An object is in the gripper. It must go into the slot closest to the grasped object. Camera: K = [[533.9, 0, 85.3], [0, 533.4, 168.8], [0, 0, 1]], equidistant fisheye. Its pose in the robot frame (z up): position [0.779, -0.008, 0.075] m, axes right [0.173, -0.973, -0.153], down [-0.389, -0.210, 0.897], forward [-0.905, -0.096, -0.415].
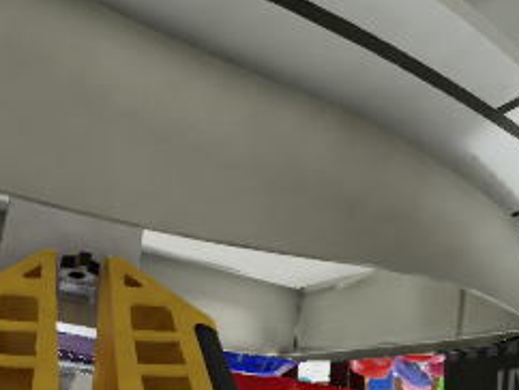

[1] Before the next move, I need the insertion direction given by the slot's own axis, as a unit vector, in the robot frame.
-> [-1.00, 0.00, 0.00]
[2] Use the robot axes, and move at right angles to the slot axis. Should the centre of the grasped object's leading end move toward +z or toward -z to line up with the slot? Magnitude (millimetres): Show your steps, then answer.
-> Move to the right ≈ 3.4 mm, along [0.00, -0.99, -0.16]
Move toward the bottom of the picture ≈ 3.2 mm, along [0.00, -0.16, 0.99]
z: 3.4 × -0.16 + 3.2 × 0.99 = 2.6 mm
Final answer: +z, 2.6 mm
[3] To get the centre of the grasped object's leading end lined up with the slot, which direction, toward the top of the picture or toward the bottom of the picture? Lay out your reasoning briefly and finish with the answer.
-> Leading end at (71, 277), slot at (77, 292)
Gap along the axis ≈ 8.8 mm
Pushed straight in, it lands at (67, 282)
Its miss has a component of 9.5 px toward the top of the picture
Scale that way ≈ 3.0 px/mm
Offset = 9.5 / 3.0 = 3.2 mm
Final answer: down
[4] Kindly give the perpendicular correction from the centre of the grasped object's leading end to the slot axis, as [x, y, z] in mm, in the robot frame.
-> [0.0, -3.8, 2.6]
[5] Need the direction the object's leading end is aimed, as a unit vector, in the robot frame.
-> [-1.00, 0.01, 0.01]
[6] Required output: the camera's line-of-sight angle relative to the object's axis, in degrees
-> 15°
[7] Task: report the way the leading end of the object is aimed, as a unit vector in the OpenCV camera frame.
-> [-0.18, 0.40, 0.90]
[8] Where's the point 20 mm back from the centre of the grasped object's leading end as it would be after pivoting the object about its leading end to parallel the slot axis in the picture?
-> (82, 262)
